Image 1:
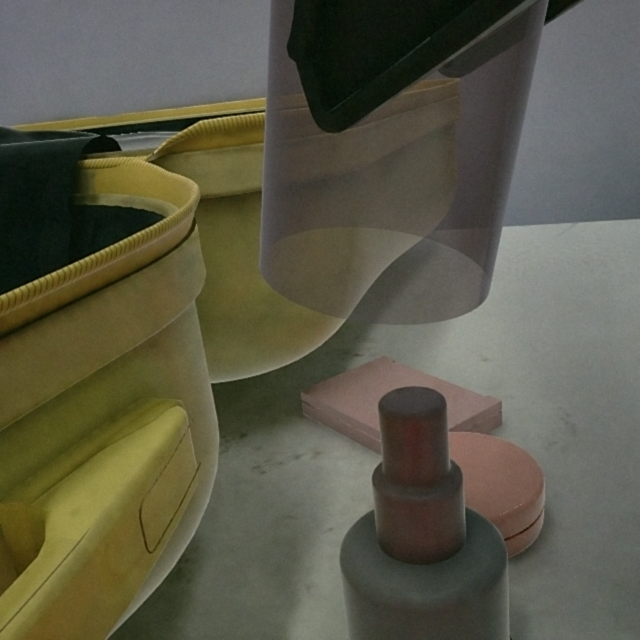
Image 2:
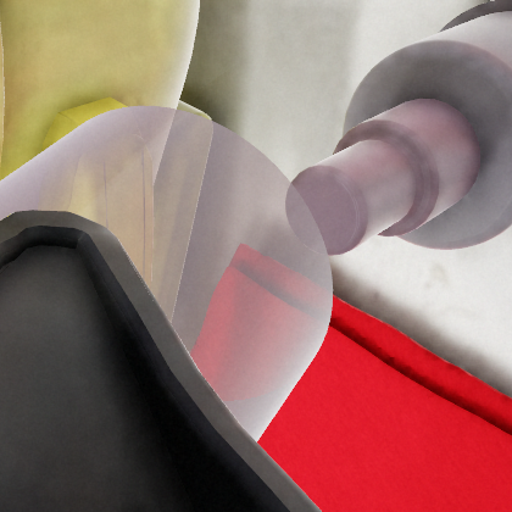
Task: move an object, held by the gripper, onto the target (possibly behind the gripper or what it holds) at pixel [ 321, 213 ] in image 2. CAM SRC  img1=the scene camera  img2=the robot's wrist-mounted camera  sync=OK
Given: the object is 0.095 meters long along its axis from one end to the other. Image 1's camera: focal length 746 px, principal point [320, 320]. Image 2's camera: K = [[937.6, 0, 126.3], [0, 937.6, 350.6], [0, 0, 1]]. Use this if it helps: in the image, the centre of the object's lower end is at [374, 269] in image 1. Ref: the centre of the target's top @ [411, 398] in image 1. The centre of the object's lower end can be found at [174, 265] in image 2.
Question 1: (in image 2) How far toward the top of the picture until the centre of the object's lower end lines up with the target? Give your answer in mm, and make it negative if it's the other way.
-4
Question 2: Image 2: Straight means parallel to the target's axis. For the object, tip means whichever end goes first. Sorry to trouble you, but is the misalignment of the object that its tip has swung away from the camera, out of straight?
Yes
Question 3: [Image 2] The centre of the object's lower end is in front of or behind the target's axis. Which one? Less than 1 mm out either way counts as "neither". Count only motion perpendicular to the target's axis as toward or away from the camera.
Behind
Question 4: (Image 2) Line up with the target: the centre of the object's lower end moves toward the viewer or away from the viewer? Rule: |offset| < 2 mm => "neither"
Toward
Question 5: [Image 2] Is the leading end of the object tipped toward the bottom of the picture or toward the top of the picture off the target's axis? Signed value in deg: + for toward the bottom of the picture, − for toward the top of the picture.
-11.7
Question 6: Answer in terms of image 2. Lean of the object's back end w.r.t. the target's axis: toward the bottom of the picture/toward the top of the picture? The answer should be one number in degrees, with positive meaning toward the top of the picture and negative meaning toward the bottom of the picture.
-11.7
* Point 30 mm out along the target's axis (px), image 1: [403, 275]
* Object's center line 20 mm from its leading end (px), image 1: [384, 180]
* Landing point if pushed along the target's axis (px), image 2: [290, 204]
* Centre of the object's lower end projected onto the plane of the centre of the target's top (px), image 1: [384, 399]
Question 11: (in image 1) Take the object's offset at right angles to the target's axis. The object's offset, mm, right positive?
-6 mm
